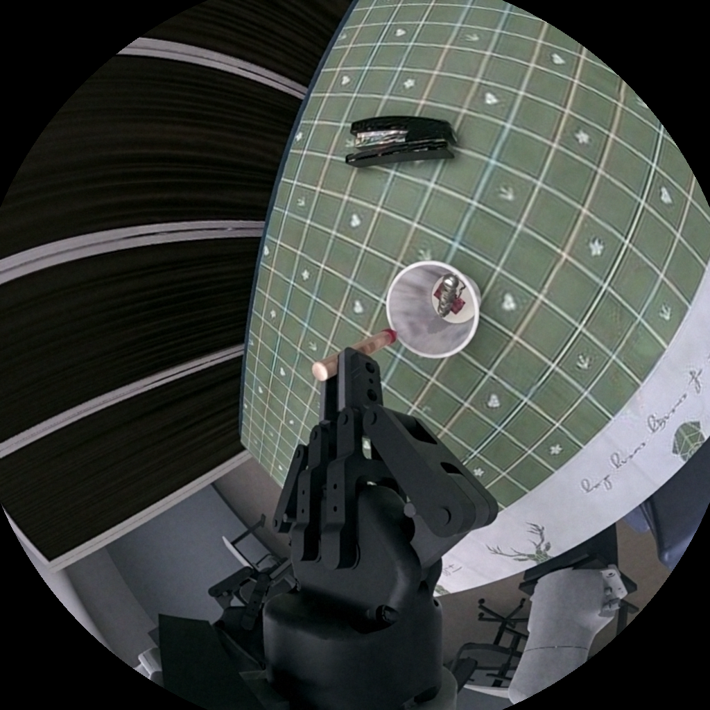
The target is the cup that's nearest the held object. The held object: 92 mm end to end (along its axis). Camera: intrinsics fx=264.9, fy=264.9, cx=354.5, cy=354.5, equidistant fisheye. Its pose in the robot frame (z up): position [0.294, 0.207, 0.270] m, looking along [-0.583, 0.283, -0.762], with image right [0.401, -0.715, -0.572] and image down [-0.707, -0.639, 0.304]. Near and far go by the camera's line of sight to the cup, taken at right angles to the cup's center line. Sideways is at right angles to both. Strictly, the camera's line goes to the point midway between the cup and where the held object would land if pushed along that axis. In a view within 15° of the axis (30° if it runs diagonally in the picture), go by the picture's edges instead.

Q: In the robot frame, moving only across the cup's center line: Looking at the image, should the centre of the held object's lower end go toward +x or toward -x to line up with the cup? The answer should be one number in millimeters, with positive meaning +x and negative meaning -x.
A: 31
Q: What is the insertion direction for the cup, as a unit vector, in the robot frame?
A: [0.00, 0.00, -1.00]
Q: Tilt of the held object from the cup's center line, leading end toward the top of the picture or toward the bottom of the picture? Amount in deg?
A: 0.4° down
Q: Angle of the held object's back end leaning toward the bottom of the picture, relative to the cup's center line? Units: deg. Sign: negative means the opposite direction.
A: -0.4
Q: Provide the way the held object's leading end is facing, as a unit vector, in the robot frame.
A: [-0.02, 0.00, -1.00]
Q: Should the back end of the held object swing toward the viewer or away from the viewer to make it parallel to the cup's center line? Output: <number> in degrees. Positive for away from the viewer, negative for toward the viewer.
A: 0.8
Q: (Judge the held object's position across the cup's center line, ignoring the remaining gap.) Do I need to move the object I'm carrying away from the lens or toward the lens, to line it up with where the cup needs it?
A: I need to move it toward the lens.
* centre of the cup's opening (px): (429, 310)
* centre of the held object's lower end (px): (396, 332)
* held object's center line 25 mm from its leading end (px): (381, 339)
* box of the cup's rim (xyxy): [388, 264, 474, 355]
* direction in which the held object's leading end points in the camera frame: [0.57, -0.29, 0.77]
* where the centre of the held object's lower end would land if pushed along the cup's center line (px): (397, 331)
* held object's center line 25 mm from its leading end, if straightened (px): (381, 340)
